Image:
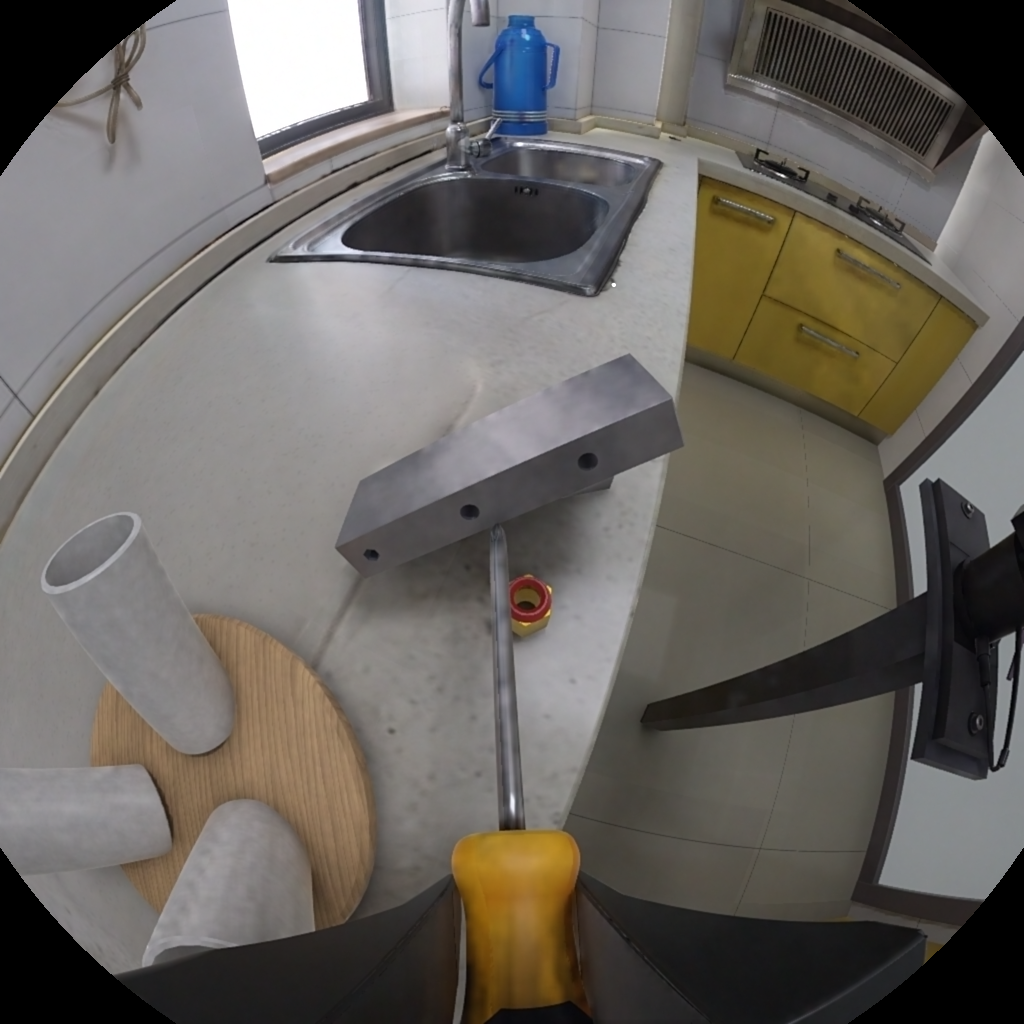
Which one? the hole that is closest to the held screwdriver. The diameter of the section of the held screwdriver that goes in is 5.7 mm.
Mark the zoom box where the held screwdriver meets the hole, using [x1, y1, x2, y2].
[440, 460, 560, 580]
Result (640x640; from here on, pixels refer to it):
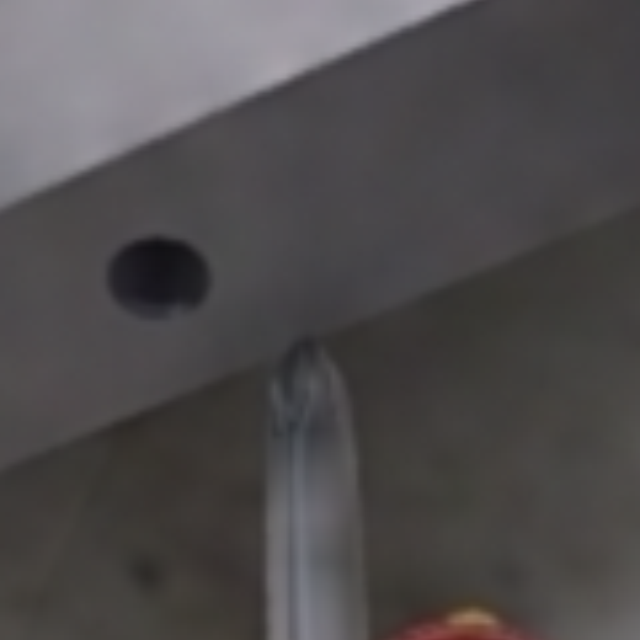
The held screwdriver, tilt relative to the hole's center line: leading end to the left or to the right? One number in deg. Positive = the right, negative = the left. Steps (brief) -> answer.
Leading end at (306, 338)
20 mm back along its center line: (314, 552)
If it were straight, that would be at (316, 550)
The difference has a component of 2.4 px to the left
At about 16.56 px/mm, that's 2.4 / 16.56 = 0.1 mm
Its rear end leans asin(0.1 / 20) = 0° that way
Answer: 0
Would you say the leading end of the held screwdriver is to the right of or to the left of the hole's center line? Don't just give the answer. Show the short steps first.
Leading end at (306, 338), hole at (158, 278)
Gap along the axis ≈ 0.5 mm
Pushed straight in, it lands at (306, 333)
Its miss has a component of 146.6 px to the right
Scale that way ≈ 15.05 px/mm
Offset = 146.6 / 15.05 = 9.7 mm
Answer: Right
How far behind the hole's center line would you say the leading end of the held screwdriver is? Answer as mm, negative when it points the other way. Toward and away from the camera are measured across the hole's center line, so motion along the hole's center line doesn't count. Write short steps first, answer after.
Leading end at (306, 338), hole at (158, 278)
Gap along the axis ≈ 0.5 mm
Pushed straight in, it lands at (306, 333)
Its miss has a component of 56.3 px away from the viewer
Scale that way ≈ 11.69 px/mm
Offset = 56.3 / 11.69 = 4.8 mm
Answer: 4.8
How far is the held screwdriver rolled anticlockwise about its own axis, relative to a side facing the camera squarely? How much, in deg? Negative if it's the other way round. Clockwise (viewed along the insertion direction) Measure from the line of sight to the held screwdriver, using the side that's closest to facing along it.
26
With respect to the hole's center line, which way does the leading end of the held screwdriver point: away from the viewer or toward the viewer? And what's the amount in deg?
0°
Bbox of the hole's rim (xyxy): [106, 236, 211, 319]
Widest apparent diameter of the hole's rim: 106 px
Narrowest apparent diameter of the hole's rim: 83 px
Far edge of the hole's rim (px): (160, 320)
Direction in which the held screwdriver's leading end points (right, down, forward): [-0.05, -0.63, 0.78]
